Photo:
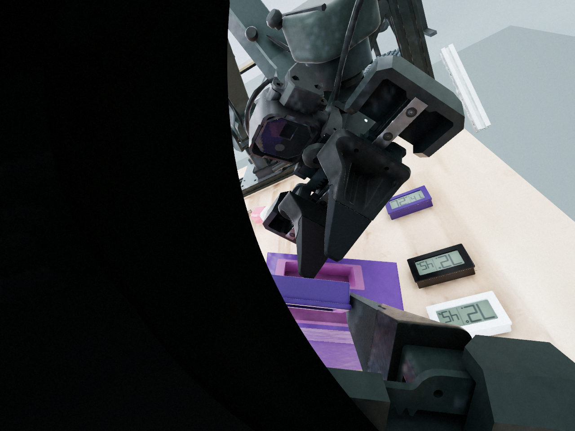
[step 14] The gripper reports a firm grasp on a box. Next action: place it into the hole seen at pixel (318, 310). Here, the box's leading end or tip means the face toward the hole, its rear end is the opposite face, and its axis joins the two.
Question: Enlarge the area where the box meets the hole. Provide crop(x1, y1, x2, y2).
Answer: crop(220, 180, 410, 370)
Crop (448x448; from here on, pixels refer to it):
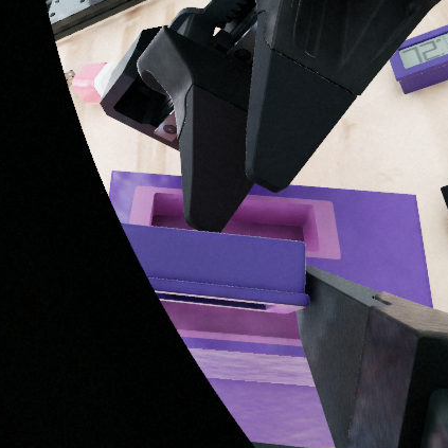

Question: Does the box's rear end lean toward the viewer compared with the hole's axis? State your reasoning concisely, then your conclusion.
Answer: Leading end at [185, 275]
30 mm back along its center line: [187, 262]
If it were straight, that would be at [193, 233]
The difference has a component of 27.9 px toward the viewer
At about 3.95 px/mm, that's 27.9 / 3.95 = 7.1 mm
Its rear end leans asin(7.1 / 30) = 14° that way, so its leading end points away from the viewer
Answer: yes

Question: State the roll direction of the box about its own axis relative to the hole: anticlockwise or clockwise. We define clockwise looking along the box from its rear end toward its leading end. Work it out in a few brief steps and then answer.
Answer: Across its leading end, its midline runs from [83, 264] to [288, 286]
Matched to the hole, that would run from [83, 267] to [288, 282]
So it's rolled about 2° clockwise
Answer: clockwise

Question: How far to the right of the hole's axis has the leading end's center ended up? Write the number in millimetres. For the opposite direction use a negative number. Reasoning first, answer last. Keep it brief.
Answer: Leading end at [185, 275], hole at [232, 306]
Gap along the axis ≈ 41.1 mm
Pushed straight in, it lands at [176, 317]
Its miss has a component of 50.4 px to the left
Scale that way ≈ 3.08 px/mm
Offset = 50.4 / 3.08 = 16.4 mm
Answer: -16.4

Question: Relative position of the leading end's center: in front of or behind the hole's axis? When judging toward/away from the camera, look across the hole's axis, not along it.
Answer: in front

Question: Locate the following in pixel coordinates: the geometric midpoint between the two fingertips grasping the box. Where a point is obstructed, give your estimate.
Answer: [187, 263]

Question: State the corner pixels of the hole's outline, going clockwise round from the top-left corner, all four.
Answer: [144, 273], [321, 287], [325, 341], [139, 326]

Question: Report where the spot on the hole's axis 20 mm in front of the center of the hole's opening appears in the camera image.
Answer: [240, 287]

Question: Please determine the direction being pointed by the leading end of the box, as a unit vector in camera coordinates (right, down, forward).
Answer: [0.01, 0.36, 0.93]
